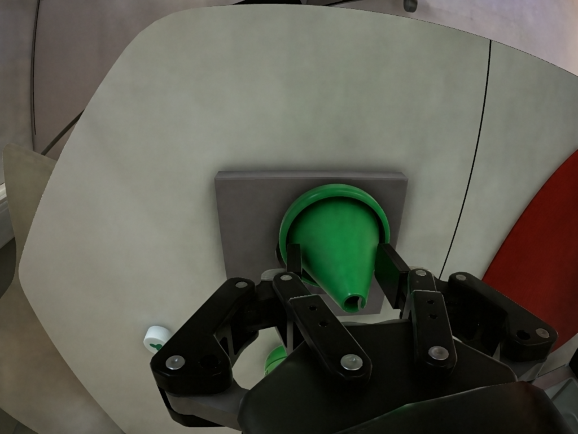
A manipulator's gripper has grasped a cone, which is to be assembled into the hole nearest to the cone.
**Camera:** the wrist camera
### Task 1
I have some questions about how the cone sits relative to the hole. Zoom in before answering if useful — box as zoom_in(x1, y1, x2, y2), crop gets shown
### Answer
zoom_in(200, 80, 460, 340)
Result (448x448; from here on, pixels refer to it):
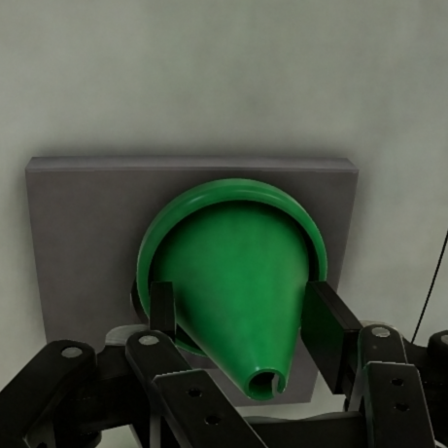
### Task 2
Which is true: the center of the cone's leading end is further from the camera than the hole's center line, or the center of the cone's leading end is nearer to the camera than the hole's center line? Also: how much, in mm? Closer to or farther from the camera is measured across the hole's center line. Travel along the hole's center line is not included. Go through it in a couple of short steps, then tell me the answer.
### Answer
Leading end at (230, 268), hole at (218, 303)
Gap along the axis ≈ 6.6 mm
Pushed straight in, it lands at (228, 259)
Its miss has a component of 40.0 px nearer to the camera
Scale that way ≈ 2.12 px/mm
Offset = 40.0 / 2.12 = 18.9 mm
Answer: nearer, 18.9 mm
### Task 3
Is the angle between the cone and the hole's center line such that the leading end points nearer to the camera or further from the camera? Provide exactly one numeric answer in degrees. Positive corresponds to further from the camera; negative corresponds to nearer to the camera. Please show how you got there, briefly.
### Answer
If it were straight, the cone would be seen about 32° from end-on
It's seen about 28° from end-on
Its back end leans 32 - 28 = 4° nearer to the camera, so its leading end points further from the camera
Answer: 4
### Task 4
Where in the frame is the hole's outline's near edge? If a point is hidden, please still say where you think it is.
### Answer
(199, 227)
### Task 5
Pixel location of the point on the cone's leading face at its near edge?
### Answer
(210, 181)
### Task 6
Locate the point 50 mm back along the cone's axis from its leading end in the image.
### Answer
(253, 345)
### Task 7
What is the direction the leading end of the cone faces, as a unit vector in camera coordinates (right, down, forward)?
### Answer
[0.00, -0.39, 0.92]
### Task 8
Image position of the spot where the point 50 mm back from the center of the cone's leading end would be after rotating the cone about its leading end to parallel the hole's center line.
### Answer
(254, 355)
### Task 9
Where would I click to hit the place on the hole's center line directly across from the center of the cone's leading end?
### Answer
(220, 312)
